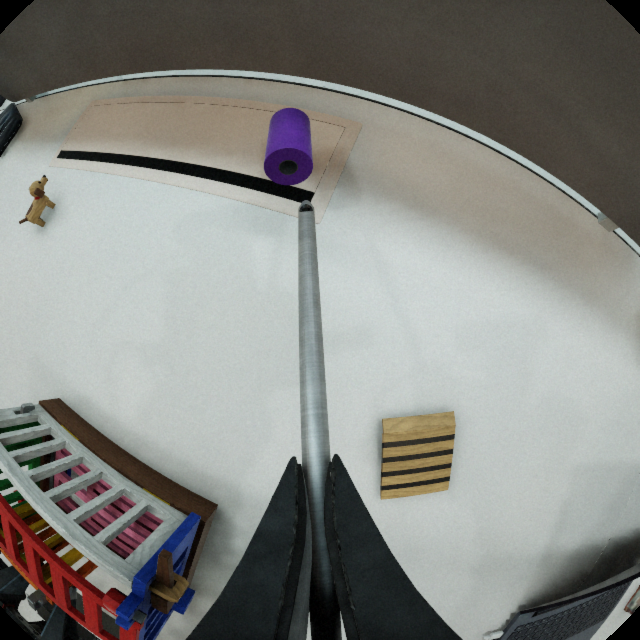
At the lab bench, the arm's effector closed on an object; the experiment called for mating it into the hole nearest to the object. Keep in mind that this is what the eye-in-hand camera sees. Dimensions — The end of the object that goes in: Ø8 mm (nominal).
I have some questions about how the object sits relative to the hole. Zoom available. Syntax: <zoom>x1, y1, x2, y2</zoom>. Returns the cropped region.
<zoom>230, 120, 380, 270</zoom>
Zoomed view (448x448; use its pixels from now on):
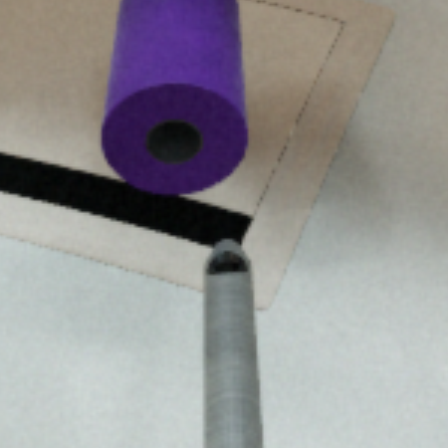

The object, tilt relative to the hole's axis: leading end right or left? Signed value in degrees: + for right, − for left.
0.7

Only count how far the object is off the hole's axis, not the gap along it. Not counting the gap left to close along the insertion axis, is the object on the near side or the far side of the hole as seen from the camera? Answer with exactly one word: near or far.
near

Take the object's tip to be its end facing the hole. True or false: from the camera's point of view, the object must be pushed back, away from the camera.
True

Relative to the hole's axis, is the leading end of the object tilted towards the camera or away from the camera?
Away

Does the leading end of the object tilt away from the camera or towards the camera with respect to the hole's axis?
Away

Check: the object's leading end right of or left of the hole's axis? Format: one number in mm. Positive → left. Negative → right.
-9.6

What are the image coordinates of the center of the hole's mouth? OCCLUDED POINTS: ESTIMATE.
(174, 141)

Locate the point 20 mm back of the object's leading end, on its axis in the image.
(229, 318)

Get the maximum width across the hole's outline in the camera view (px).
53

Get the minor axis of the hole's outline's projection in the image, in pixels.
41

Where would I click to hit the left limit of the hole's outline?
(147, 142)

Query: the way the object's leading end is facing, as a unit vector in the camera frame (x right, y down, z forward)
[-0.05, -0.82, 0.57]

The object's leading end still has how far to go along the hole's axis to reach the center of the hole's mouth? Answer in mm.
34.5 mm

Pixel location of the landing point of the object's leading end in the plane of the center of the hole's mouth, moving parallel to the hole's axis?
(223, 133)

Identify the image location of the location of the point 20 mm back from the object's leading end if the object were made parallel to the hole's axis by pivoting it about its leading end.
(230, 335)

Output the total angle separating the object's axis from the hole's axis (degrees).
10.7
